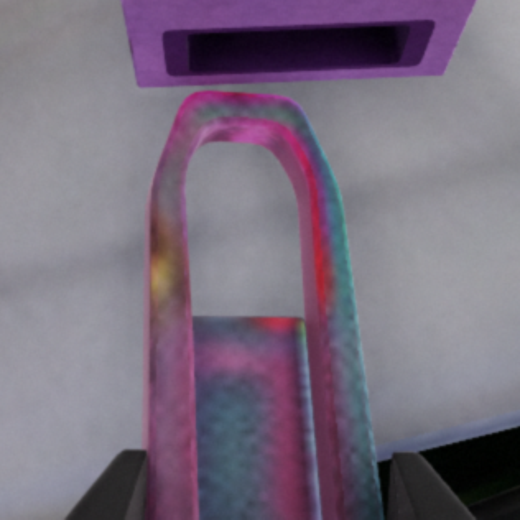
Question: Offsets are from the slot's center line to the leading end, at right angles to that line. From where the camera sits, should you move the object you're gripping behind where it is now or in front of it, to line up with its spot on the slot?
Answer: In front

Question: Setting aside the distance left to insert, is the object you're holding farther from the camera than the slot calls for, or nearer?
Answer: Farther

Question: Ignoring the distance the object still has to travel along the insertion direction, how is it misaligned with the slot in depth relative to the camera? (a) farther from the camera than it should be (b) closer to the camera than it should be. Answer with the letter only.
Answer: a

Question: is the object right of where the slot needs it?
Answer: no

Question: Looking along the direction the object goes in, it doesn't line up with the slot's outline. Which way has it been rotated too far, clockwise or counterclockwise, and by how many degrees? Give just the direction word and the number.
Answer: clockwise 13
